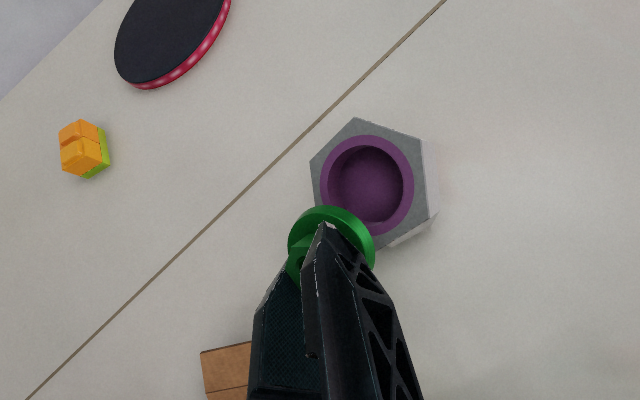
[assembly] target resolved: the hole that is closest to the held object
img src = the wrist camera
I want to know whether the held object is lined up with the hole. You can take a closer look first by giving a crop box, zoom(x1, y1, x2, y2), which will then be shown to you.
zoom(160, 20, 470, 330)
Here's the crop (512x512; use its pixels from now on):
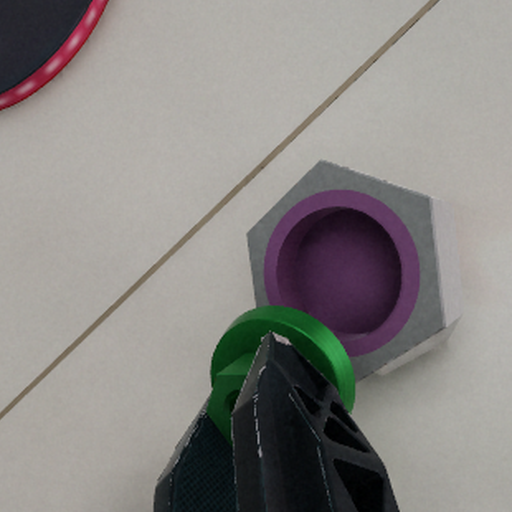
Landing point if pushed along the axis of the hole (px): (325, 354)
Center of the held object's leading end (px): (282, 377)
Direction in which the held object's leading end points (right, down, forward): [0.43, -0.23, 0.87]
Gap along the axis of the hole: 29 mm
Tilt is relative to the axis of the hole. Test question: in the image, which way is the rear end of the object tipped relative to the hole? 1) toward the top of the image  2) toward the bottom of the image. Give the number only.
2
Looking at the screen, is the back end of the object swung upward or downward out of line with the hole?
downward
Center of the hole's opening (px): (334, 275)
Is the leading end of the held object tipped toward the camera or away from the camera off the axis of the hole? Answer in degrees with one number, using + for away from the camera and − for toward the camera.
4
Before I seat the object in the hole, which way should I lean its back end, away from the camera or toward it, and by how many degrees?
Away from the camera, by 4 degrees.
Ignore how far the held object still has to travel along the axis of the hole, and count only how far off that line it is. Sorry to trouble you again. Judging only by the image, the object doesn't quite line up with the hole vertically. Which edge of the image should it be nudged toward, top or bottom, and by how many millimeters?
Top, 23 mm
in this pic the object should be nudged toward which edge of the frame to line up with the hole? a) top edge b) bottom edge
a
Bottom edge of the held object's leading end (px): (312, 445)
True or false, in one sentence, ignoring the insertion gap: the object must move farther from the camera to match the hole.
False, it must not move farther from the camera.
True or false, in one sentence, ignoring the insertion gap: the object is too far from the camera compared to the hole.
True, it is too far from the camera.
